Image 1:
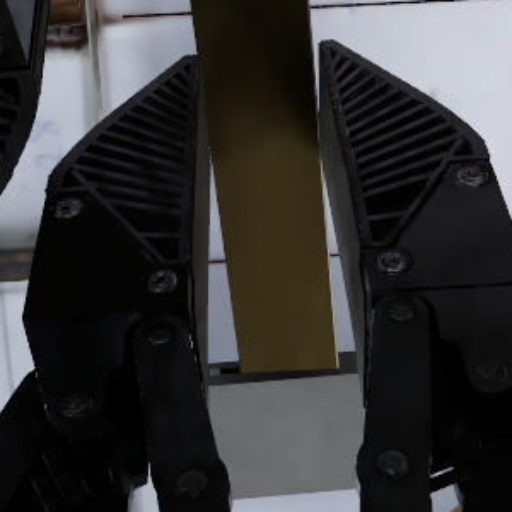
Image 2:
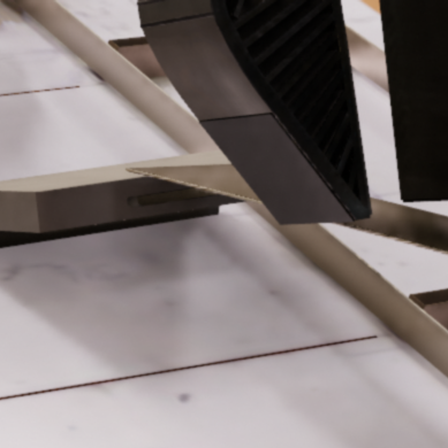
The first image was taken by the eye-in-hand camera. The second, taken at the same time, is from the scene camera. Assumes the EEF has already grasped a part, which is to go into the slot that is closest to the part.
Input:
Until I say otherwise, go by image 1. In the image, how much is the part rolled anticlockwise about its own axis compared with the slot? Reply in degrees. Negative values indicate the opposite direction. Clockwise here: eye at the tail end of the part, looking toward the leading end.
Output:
-5
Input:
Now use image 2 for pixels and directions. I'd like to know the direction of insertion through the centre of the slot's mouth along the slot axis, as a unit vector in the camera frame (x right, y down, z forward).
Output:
[-0.49, -0.02, 0.87]
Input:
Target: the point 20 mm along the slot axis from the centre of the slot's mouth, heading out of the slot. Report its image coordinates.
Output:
(243, 194)
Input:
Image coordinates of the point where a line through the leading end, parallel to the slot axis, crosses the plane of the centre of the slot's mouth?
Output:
(166, 167)
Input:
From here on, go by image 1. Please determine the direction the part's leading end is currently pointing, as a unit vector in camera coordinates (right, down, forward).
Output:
[0.09, 0.88, 0.46]
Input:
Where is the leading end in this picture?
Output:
(289, 369)
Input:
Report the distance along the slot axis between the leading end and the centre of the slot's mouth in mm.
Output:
4.4 mm
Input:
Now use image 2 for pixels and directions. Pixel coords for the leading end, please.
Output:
(177, 167)
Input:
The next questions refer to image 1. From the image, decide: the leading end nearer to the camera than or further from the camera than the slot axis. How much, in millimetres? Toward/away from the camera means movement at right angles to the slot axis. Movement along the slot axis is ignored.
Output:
Nearer, 5.8 mm
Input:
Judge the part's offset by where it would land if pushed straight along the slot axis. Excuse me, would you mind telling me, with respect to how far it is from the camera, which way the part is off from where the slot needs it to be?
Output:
Too near the camera
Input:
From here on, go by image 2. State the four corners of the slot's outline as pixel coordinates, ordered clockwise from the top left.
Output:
(137, 196), (244, 180), (245, 190), (138, 206)
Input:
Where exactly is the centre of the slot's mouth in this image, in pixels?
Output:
(191, 193)
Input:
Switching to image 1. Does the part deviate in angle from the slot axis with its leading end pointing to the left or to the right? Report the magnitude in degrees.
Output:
Right, 1°
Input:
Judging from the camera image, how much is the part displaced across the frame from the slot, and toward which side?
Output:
5.1 mm toward the right
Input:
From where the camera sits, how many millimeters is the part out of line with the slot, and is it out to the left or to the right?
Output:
5.1 mm, to the right
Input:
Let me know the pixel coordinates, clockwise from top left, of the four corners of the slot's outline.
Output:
(219, 369), (317, 360), (318, 365), (219, 374)
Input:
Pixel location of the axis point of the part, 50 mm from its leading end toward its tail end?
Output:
(269, 186)
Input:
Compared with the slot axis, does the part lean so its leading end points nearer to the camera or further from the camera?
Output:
Nearer
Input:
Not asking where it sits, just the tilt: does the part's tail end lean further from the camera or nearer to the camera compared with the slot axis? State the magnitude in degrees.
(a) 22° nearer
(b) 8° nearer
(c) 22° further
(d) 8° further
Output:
d
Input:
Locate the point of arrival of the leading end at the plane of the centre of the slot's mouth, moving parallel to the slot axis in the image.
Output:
(290, 382)
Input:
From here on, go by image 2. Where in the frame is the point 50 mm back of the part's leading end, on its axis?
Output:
(322, 205)
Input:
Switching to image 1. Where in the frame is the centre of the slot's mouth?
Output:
(268, 367)
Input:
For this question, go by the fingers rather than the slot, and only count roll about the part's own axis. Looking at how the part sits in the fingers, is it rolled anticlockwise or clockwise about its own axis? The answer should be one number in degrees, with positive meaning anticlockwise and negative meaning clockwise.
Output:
-5
